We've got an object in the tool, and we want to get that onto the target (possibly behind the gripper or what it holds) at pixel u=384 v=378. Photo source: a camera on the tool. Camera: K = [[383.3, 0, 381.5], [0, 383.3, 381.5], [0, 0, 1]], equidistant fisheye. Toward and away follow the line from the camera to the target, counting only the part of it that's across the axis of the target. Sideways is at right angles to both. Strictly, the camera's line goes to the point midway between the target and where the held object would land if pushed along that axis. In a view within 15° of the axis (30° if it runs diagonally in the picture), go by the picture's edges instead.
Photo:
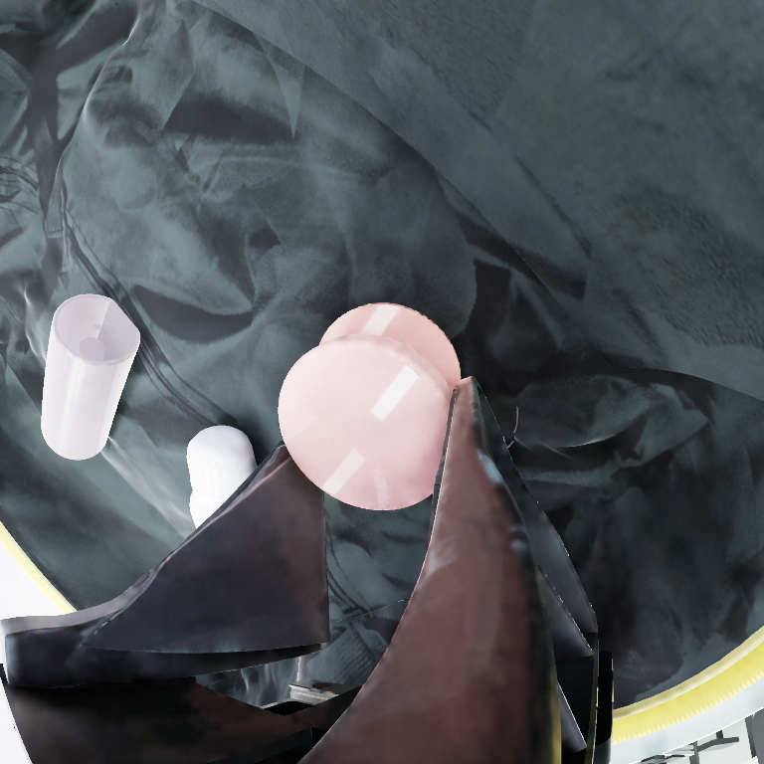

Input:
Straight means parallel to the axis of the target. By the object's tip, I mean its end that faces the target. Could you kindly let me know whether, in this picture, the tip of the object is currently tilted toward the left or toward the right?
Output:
The tip is tilted toward the right.

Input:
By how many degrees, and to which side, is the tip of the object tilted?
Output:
5° to the right

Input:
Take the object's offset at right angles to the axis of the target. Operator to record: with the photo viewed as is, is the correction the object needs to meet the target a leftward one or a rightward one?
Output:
Leftward

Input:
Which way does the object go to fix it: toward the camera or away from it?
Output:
Toward the camera, 1.2 mm.

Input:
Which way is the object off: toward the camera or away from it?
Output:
Away from the camera, 1.2 mm.

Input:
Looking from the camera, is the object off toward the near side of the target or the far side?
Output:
Far side
